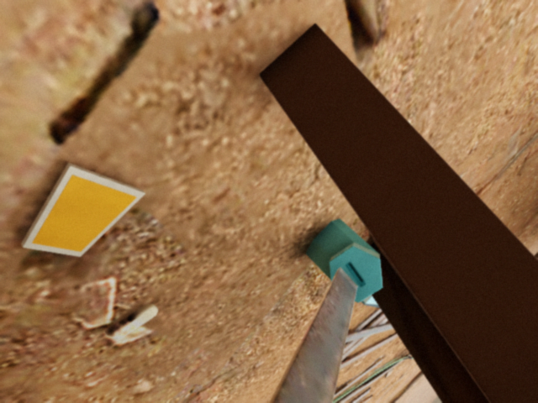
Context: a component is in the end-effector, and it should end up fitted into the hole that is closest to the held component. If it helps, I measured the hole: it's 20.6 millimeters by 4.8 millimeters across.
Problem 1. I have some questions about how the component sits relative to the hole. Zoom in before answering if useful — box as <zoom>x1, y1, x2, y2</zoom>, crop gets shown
<zoom>300, 220, 400, 320</zoom>
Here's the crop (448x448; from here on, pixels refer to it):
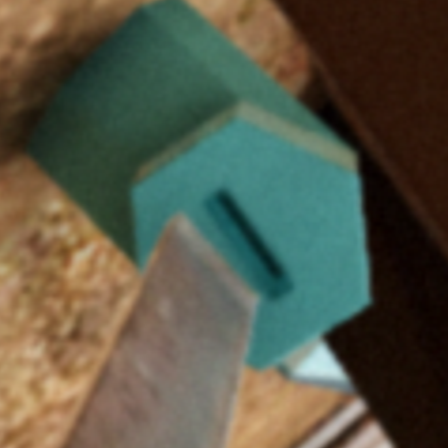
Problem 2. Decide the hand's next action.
Twist the component 7 deg clockwise, as seen from its rear end. Move the component 5.0 mm right. Then guide it straight in.
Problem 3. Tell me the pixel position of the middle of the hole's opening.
(247, 244)
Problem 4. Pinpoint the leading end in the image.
(213, 259)
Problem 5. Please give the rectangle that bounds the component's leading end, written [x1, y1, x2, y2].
[167, 209, 259, 309]
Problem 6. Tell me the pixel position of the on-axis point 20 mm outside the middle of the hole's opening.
(242, 271)
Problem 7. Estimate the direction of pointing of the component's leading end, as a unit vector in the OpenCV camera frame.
[0.25, -0.03, 0.97]
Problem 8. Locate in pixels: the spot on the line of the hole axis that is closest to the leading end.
(244, 260)
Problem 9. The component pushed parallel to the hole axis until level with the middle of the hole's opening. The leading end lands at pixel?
(217, 243)
